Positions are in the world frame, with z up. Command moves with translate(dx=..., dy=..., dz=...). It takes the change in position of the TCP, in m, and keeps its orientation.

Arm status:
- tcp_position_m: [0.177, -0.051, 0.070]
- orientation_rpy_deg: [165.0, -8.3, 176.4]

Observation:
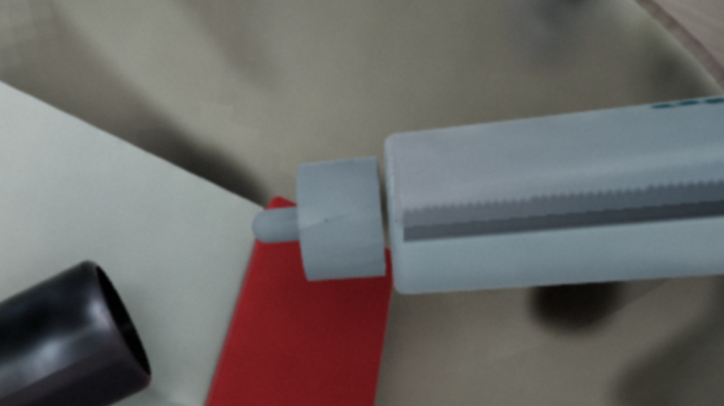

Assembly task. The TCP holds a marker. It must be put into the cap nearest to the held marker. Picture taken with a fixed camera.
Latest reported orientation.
[165.0, -8.3, 176.4]

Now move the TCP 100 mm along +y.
translate(dx=0.000, dy=0.100, dz=0.000)
